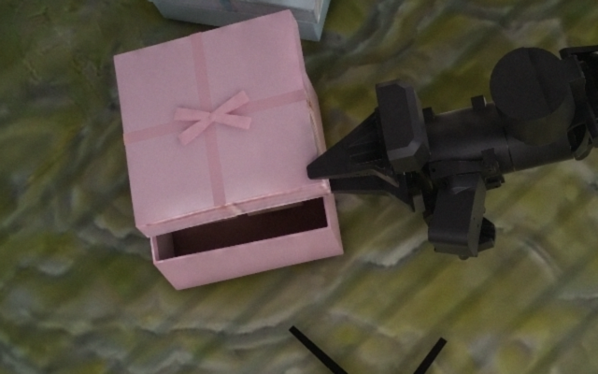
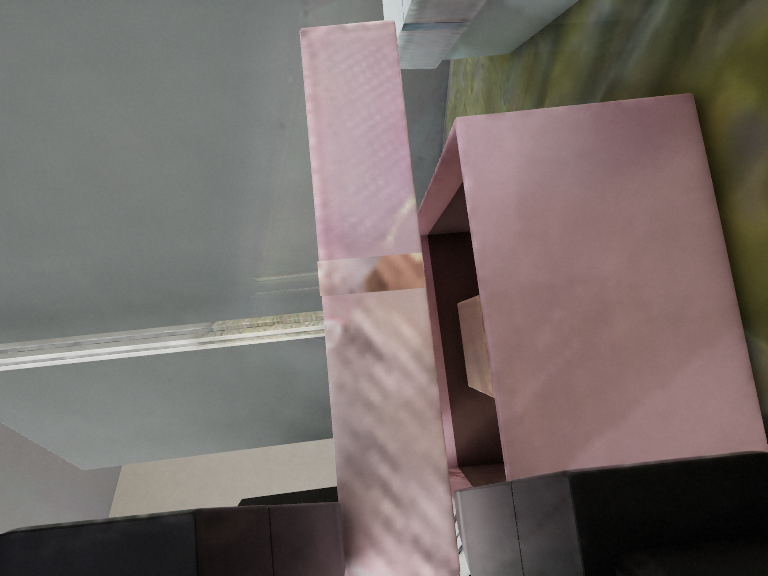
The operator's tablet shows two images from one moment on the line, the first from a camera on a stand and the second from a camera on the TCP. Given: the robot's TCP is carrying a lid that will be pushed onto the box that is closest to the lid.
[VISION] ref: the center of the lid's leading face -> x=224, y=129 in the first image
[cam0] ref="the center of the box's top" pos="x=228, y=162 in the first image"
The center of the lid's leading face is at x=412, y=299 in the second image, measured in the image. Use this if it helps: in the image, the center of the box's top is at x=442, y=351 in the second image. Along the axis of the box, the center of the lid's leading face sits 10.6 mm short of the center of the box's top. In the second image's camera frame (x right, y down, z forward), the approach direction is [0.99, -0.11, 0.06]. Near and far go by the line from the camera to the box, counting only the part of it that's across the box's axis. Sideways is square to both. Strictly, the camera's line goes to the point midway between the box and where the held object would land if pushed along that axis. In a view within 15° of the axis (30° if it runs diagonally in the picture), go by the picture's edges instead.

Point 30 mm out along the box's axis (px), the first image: x=220, y=150
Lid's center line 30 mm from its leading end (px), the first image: x=214, y=116
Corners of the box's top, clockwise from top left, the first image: x=129, y=98, x=302, y=61, x=331, y=228, x=152, y=265
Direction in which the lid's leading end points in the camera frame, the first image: [0.23, 0.31, 0.92]
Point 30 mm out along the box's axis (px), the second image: x=375, y=359
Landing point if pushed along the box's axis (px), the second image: x=436, y=296
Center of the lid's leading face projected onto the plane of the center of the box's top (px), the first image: x=227, y=133
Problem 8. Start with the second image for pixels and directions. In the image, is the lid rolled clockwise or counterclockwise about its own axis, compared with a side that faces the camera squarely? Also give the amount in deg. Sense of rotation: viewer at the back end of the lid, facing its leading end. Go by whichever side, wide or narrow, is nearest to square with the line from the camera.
Counterclockwise, 5.8°
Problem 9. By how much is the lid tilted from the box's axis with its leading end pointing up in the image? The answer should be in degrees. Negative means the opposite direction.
-0.5
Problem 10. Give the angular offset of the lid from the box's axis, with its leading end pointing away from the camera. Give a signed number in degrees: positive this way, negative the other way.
-3.8
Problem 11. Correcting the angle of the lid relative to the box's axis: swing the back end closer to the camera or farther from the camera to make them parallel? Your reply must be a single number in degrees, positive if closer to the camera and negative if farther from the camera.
3.8
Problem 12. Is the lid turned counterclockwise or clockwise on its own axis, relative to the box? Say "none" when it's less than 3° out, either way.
none
